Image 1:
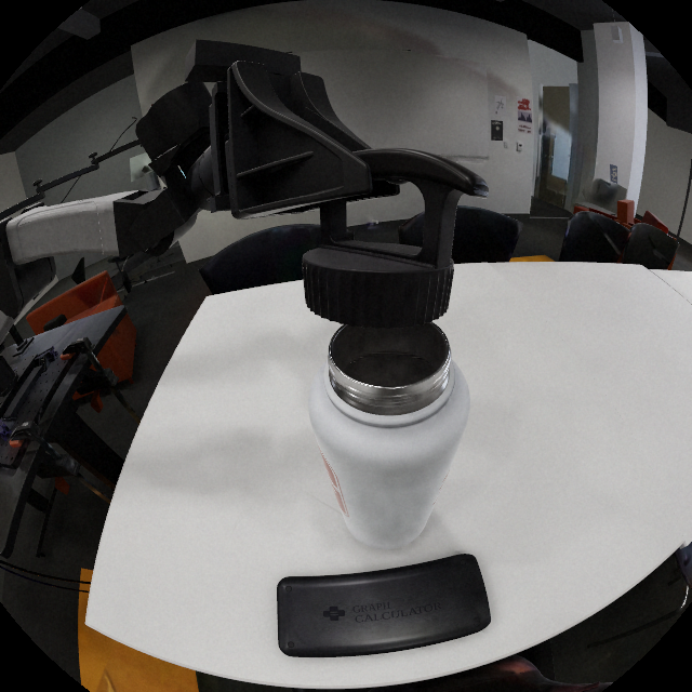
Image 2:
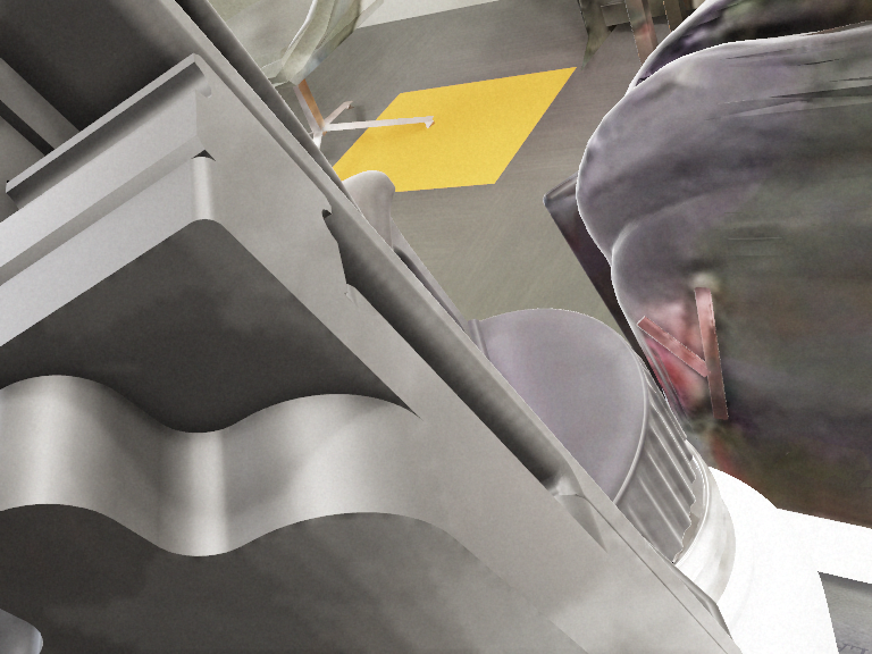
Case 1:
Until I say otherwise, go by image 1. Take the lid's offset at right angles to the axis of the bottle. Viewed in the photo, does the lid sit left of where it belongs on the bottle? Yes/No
Yes
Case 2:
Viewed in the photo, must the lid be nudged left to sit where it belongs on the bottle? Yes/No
No
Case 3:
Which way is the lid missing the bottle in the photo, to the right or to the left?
It's missing it to the left.
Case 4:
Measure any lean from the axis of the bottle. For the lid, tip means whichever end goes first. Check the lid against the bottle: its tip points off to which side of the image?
Left
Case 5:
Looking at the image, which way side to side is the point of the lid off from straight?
Left
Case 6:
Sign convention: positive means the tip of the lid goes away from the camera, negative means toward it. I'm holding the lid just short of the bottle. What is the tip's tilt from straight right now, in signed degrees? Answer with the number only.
-11
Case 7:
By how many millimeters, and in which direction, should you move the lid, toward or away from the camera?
15 mm toward the camera
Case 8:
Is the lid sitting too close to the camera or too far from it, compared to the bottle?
Too far
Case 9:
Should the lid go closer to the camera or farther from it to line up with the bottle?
Closer
